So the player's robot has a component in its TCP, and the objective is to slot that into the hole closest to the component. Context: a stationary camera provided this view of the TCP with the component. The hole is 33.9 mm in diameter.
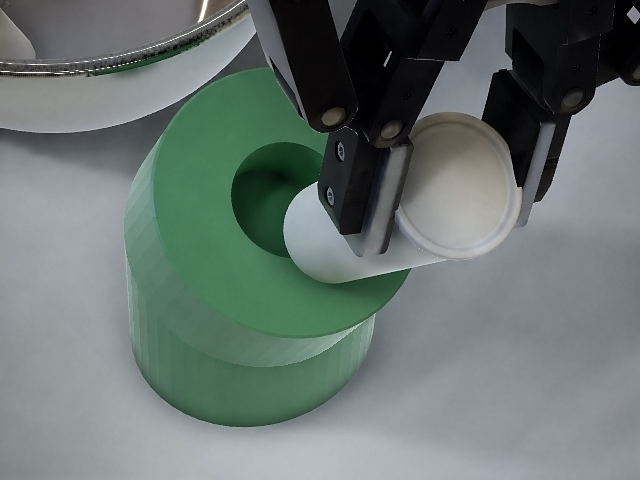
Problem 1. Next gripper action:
Swing the component's back end 6° to the left and 7° toward the top of the picture, pivoting on its leading end. Shift the component 0.0107 m to the left and 0.0097 m toward the top of the picture. Then slide it straight in.
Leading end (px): (330,232)
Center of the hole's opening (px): (289,199)
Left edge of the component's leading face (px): (282,227)
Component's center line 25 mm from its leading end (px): (367,218)
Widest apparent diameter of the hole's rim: 121 px
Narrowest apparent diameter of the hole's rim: 110 px
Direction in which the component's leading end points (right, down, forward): [-0.39, 0.15, 0.91]
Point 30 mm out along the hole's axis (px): (321,166)
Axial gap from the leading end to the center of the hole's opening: 0.0034 m
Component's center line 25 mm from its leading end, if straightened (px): (357,206)
